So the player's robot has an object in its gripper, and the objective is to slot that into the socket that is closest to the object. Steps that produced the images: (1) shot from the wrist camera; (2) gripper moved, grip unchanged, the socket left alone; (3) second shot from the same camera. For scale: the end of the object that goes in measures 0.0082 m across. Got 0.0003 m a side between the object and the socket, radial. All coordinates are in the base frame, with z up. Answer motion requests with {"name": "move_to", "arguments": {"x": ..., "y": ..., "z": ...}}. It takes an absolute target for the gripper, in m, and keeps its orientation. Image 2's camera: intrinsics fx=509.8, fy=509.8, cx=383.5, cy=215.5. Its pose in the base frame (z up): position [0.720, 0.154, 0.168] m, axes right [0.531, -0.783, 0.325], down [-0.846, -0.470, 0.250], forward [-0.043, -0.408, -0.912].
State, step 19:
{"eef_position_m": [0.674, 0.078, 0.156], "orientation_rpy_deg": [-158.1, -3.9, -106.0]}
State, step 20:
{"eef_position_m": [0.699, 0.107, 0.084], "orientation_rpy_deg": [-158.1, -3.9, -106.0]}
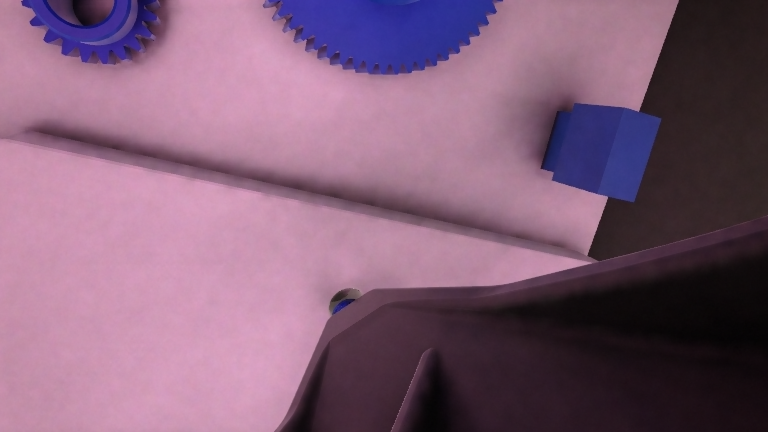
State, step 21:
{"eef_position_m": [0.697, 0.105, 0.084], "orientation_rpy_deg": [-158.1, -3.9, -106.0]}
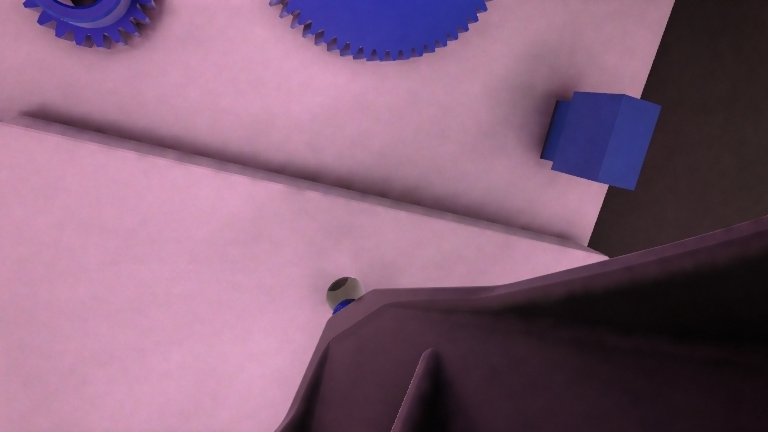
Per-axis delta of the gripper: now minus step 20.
[-0.002, -0.002, 0.000]
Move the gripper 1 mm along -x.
{"name": "move_to", "arguments": {"x": 0.696, "y": 0.105, "z": 0.084}}
